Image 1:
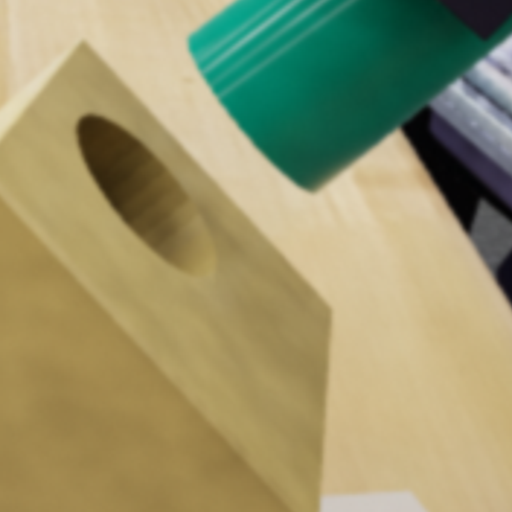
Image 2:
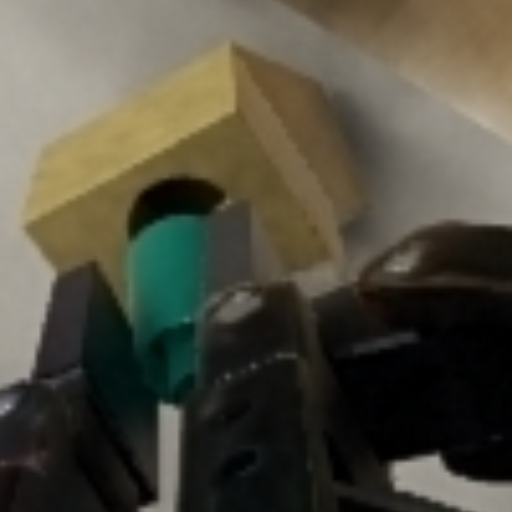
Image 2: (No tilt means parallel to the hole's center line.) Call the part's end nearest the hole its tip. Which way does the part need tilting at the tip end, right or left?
Right
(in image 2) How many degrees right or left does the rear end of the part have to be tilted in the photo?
4° left.
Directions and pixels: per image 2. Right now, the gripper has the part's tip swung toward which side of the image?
Left
